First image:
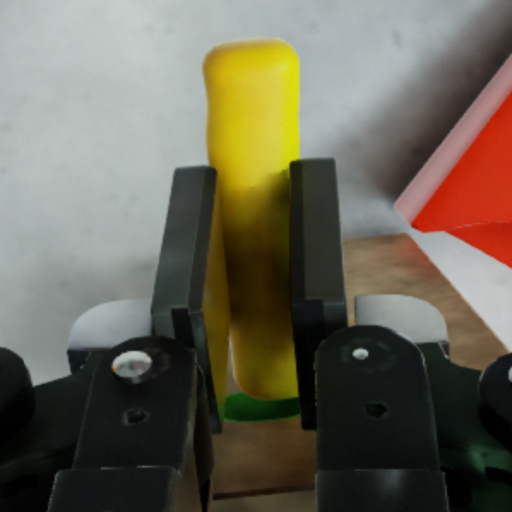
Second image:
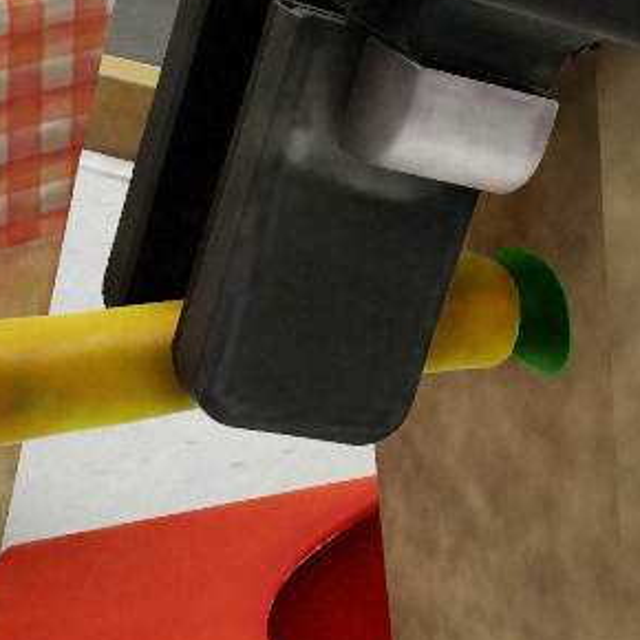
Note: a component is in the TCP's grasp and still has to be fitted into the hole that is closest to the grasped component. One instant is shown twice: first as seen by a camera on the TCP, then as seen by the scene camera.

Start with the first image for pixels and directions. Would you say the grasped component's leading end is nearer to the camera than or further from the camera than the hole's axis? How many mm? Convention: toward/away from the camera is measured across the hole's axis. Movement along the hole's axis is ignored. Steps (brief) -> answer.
The first image: leading end at [279, 390], hole at [266, 404]
The second image: leading end at [499, 303], hole at [531, 310]
Let g be the gap along the axis, d the offset away from the first image's camera, and s the offset to the right in the first image
s ≈ 2.3 mm
In the first image it looks 1.9 mm out along the axis: 0.92 g + 0.38 d = 1.9
In the second image it looks -1.3 mm across the axis (down is positive): 0.93 d - 0.37 s = -1.3
Solving: g = 2.3 mm, d = -0.5 mm
So: 0.5 mm nearer

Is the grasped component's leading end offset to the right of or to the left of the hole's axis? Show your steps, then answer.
Leading end at [279, 390], hole at [266, 404]
Gap along the axis ≈ 2.3 mm
Pushed straight in, it lands at [280, 404]
Its miss has a component of 14.7 px to the right
Scale that way ≈ 6.49 px/mm
Offset = 14.7 / 6.49 = 2.3 mm
So: right

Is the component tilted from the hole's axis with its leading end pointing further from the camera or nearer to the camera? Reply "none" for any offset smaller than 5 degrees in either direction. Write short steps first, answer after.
If it were straight, the component would be seen about 68° from end-on
It's seen about 65° from end-on
Its tail end leans 68 - 65 = 3° nearer to the camera, so its leading end points further from the camera
So: none
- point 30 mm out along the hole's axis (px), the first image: [247, 215]
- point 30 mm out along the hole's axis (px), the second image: [250, 369]
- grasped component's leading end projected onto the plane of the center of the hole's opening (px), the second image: [519, 299]

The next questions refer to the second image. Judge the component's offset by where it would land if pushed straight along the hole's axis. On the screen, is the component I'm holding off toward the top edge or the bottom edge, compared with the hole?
top
